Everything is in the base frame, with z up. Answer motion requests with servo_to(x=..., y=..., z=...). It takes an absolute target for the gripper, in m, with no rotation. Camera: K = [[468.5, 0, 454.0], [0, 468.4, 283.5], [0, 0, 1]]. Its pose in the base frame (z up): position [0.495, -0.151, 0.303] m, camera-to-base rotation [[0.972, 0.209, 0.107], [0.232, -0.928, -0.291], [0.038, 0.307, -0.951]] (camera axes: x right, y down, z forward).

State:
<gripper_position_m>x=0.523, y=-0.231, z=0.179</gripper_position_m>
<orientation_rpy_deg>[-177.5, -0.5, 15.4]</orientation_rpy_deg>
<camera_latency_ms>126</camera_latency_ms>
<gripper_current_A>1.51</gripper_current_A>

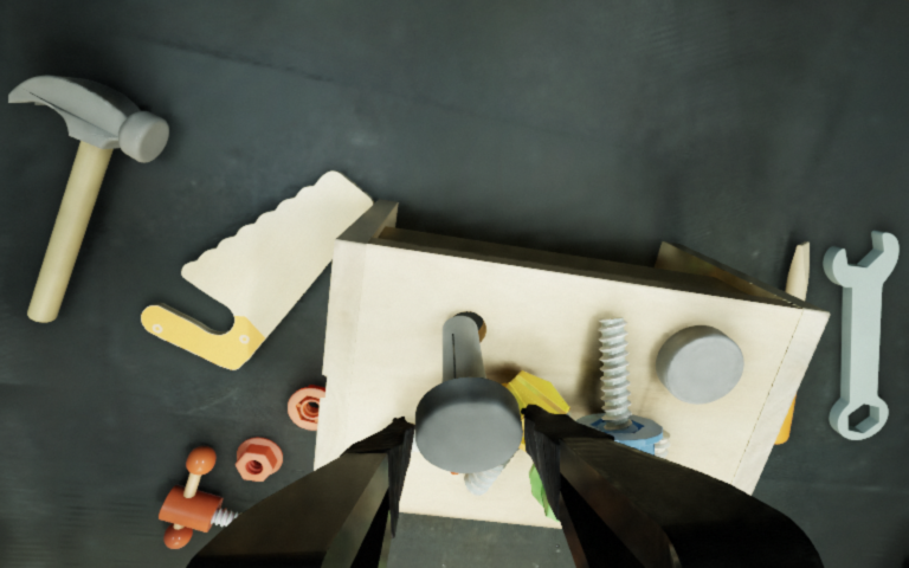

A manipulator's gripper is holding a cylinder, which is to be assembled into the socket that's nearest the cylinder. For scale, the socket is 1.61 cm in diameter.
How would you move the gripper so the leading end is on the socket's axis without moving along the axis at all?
servo_to(x=0.526, y=-0.232, z=0.179)
